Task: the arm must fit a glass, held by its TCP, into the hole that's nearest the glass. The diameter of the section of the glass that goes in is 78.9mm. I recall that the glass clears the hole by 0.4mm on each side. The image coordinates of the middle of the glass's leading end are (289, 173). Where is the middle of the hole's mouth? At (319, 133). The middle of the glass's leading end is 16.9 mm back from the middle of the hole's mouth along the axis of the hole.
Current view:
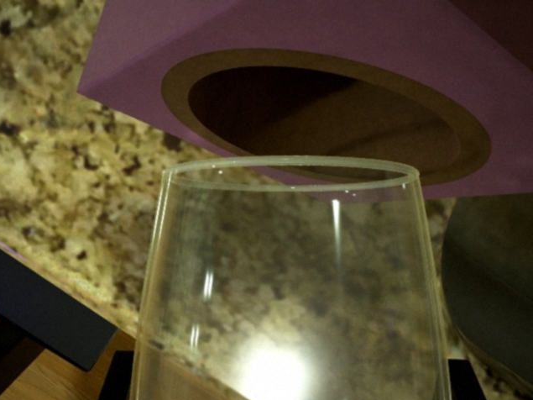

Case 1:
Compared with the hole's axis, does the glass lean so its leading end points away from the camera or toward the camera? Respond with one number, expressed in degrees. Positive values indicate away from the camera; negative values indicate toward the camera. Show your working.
If it were straight, the glass would be seen about 74° from end-on
It's seen about 83° from end-on
Its tail end leans 83 - 74 = 9° away from the camera, so its leading end points toward the camera
Final answer: -9
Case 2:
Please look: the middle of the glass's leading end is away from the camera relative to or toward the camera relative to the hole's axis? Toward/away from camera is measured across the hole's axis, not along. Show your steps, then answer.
Leading end at (289, 173), hole at (319, 133)
Gap along the axis ≈ 16.9 mm
Pushed straight in, it lands at (302, 116)
Its miss has a component of 12.8 px toward the camera
Scale that way ≈ 1.27 px/mm
Offset = 12.8 / 1.27 = 10.1 mm
Final answer: Toward
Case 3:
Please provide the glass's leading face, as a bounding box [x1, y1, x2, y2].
[162, 155, 419, 185]
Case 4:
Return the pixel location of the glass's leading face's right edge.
(416, 173)
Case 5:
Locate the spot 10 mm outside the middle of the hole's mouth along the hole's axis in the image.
(312, 165)
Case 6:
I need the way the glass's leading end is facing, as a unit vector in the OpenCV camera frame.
[0.00, -1.00, 0.07]
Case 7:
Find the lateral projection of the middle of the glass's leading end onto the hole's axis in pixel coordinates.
(307, 187)
